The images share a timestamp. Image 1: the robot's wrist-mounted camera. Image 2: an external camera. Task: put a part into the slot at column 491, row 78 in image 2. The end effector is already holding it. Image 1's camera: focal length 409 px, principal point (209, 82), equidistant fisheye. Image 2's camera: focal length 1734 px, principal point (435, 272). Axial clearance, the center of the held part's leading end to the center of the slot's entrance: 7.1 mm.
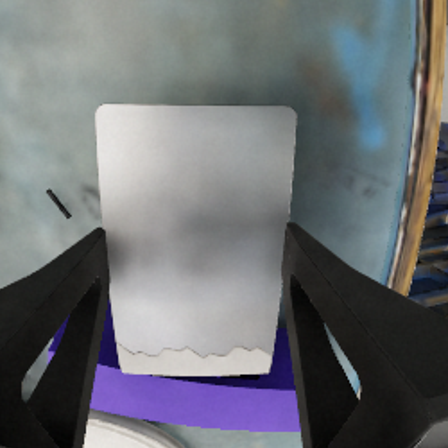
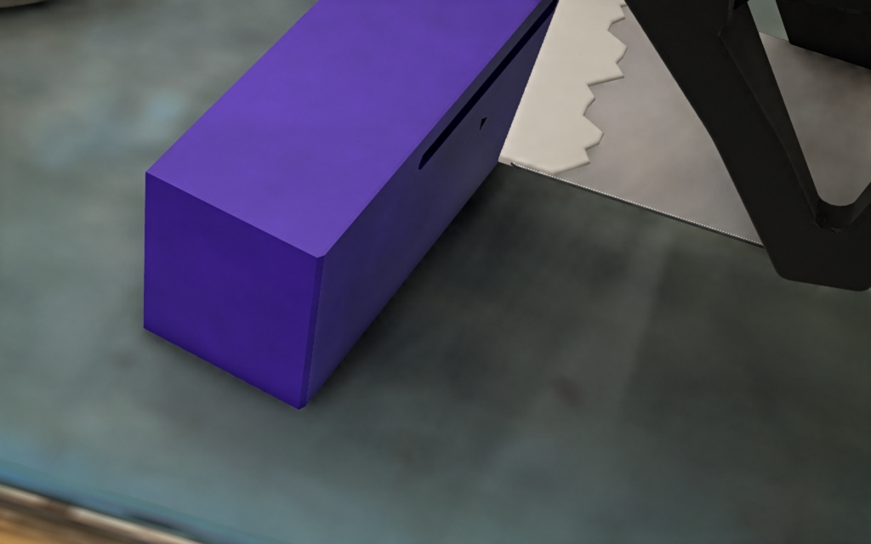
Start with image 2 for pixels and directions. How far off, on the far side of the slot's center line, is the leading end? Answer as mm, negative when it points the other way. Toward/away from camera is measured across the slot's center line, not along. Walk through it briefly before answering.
Image 2: leading end at (535, 61), slot at (491, 78)
Image 1: leading end at (195, 374), slot at (190, 369)
Let g be the gap along the axis, d the offset away from image 2's camera, and s the offset downward in image 2
s ≈ -5.8 mm
In image 2 it looks 5.5 mm out along the axis: 0.97 g + 0.25 d = 5.5
In image 1 it looks 2.1 mm across the axis (right is positive): -0.88 d + 0.48 s = 2.1
Solving: g = 7.1 mm, d = -5.6 mm
So: -5.6

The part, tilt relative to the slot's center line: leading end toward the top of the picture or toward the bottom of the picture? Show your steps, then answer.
Leading end at (535, 61)
50 mm back along its center line: (823, 153)
If it were straight, that would be at (811, 186)
The difference has a component of 36.0 px toward the top of the picture
At about 6.2 px/mm, that's 36.0 / 6.2 = 5.8 mm
Its rear end leans asin(5.8 / 50) = 7° that way, so its leading end points toward the bottom of the picture
So: down

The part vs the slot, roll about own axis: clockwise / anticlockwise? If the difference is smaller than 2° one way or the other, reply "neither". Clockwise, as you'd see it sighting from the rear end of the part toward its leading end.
neither

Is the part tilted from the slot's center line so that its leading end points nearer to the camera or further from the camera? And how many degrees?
11° nearer
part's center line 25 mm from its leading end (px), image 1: (195, 323)
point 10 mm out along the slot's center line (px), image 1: (196, 353)
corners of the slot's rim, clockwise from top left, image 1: (119, 353), (259, 373), (260, 380), (118, 359)
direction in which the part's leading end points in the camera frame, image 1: [-0.02, 0.99, 0.13]
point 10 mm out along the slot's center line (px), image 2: (543, 102)
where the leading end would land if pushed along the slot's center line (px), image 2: (498, 44)
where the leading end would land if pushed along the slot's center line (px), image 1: (191, 385)

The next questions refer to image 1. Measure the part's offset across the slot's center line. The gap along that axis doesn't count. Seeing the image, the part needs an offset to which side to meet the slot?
The left

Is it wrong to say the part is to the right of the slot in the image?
No
